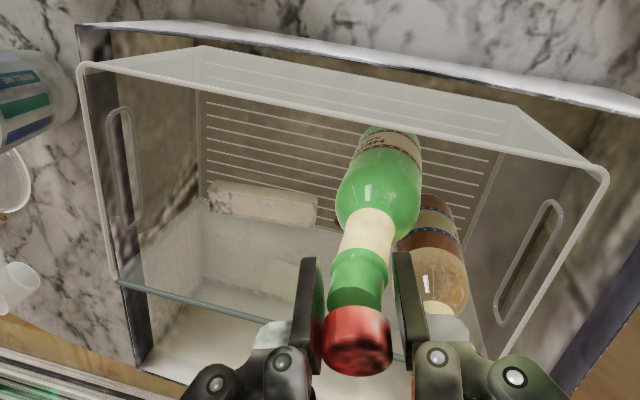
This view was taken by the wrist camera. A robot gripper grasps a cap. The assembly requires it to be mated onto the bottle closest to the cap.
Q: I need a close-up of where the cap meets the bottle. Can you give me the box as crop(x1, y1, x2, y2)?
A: crop(290, 280, 410, 400)
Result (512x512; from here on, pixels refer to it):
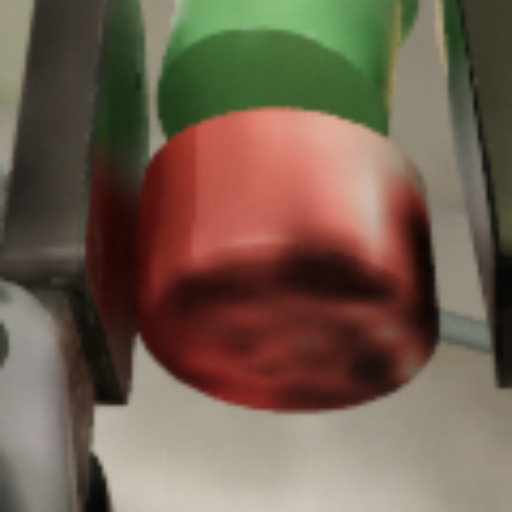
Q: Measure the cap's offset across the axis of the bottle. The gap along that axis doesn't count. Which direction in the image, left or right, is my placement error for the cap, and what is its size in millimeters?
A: Right, 2.2 mm
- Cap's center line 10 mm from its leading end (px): [282, 305]
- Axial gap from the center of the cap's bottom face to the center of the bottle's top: 8.6 mm
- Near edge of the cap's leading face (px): [301, 108]
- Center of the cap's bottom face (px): [283, 197]
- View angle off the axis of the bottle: 44 degrees
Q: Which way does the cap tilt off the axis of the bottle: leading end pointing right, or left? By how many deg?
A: Left, 7 degrees
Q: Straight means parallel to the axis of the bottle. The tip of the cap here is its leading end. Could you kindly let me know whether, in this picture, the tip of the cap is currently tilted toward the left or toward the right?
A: The tip is tilted toward the left.
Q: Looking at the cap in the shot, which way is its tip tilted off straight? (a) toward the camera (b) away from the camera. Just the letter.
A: a
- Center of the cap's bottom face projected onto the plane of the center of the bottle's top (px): [294, 125]
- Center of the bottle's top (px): [269, 119]
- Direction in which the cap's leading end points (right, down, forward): [0.09, -0.60, 0.80]
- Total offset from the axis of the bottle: 2.3 mm
